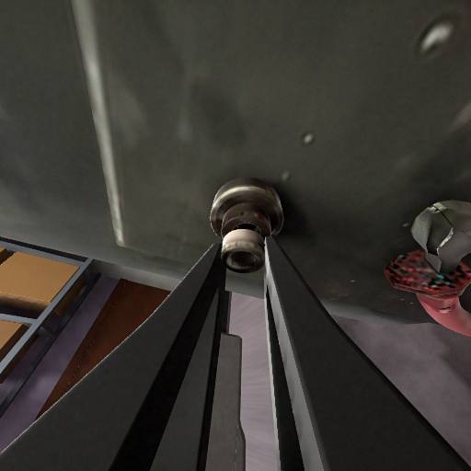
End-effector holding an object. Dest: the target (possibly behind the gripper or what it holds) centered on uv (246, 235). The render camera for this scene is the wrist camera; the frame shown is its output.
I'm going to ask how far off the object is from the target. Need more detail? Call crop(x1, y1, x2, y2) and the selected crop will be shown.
crop(190, 170, 300, 280)
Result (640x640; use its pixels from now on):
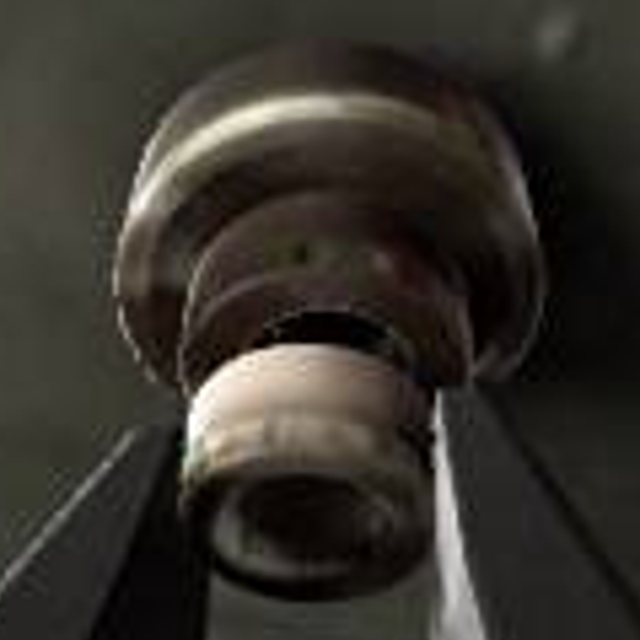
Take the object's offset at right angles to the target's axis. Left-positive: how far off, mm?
0.7 mm
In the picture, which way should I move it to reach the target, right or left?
right
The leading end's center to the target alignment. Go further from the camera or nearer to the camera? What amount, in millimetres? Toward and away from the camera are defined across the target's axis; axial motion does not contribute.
2.9 mm nearer
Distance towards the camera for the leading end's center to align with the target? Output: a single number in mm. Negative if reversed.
2.9
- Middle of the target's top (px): (324, 384)
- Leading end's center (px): (313, 425)
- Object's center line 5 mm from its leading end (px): (310, 484)
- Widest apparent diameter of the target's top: 298 px
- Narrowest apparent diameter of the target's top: 209 px
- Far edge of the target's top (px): (322, 479)
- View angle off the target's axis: 45°
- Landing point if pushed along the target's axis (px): (313, 415)
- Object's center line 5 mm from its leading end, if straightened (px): (311, 485)
